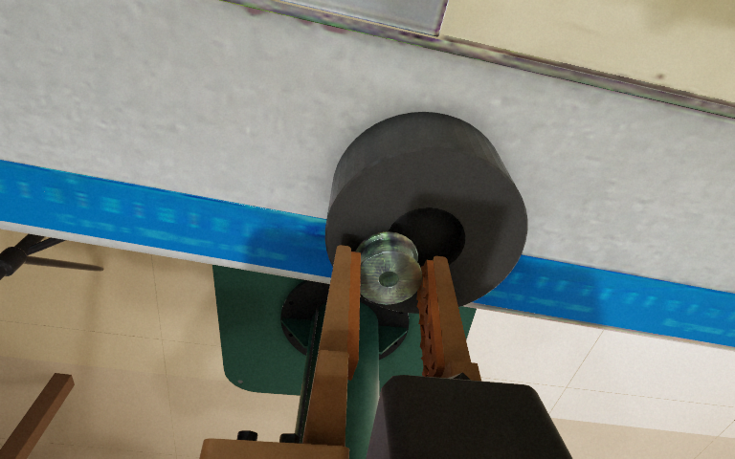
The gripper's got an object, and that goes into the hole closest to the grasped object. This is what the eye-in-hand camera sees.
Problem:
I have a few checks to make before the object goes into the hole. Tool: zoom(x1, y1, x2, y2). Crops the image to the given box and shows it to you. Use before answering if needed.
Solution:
zoom(270, 130, 530, 390)
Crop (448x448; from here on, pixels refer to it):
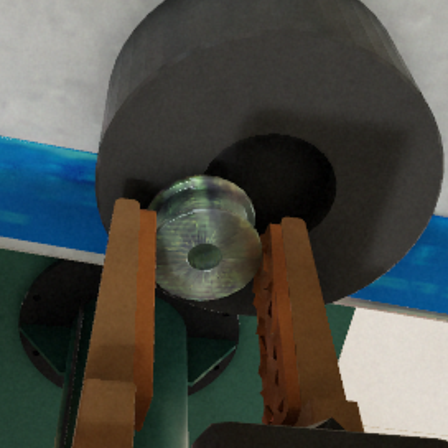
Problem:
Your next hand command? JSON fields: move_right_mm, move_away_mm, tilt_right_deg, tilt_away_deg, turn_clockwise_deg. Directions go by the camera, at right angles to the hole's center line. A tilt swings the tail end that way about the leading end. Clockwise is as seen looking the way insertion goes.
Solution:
{"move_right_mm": 13.0, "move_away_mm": -3.9, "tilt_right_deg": -3, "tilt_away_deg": 1, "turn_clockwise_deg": 0}
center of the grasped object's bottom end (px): (200, 220)
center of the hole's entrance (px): (267, 192)
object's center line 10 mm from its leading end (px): (204, 254)
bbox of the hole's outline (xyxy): [199, 133, 336, 245]
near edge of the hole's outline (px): (263, 134)
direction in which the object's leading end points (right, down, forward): [-0.04, -0.54, 0.84]
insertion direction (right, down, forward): [0.01, -0.56, 0.83]
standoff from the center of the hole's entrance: 1.5 mm
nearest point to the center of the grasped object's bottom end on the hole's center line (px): (268, 197)
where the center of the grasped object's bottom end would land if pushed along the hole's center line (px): (199, 215)
